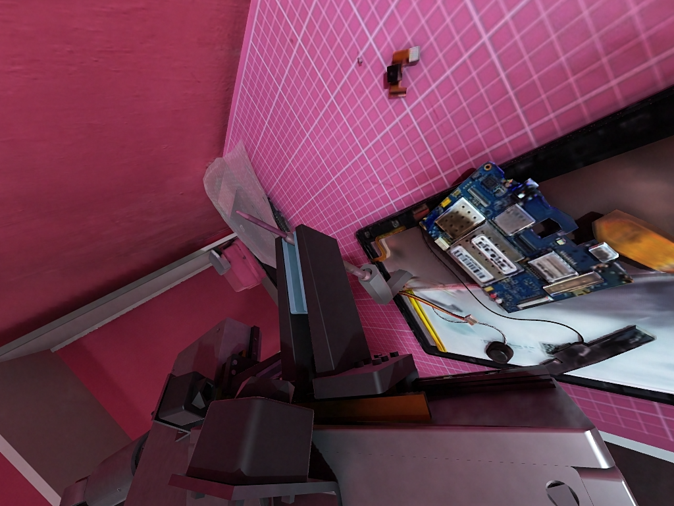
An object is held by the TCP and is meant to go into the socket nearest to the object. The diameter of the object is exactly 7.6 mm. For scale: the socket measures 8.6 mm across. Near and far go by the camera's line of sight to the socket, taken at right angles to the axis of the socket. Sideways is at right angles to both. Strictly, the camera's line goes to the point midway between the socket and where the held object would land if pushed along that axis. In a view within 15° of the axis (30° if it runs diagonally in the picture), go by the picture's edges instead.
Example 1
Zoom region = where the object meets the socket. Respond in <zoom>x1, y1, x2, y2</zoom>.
<zoom>310, 220, 410, 320</zoom>
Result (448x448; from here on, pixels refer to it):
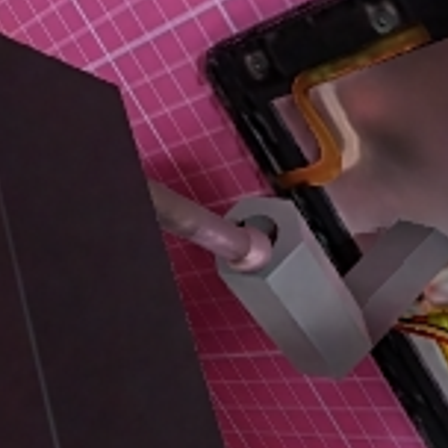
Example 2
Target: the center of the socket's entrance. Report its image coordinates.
(254, 236)
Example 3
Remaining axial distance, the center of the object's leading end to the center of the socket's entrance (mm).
2.8 mm
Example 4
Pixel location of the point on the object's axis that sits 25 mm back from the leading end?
(175, 213)
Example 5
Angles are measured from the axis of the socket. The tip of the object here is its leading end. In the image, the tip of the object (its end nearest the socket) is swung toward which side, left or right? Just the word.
right
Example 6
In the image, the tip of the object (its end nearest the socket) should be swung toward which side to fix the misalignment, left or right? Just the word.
left
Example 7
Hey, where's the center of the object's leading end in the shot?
(253, 253)
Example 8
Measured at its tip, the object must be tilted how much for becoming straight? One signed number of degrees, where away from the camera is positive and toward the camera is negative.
-7°
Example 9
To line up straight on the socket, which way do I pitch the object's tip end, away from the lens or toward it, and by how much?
Toward the lens, 7°
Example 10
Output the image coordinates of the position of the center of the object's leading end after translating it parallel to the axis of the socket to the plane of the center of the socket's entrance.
(259, 260)
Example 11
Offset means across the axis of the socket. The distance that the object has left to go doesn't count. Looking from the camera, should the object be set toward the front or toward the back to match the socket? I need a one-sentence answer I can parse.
It should be set toward the back.
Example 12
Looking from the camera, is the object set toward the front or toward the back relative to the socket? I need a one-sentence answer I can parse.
It is set toward the front.
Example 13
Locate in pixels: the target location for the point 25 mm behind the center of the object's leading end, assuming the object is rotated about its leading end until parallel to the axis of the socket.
(196, 174)
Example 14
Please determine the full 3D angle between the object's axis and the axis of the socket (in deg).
16°
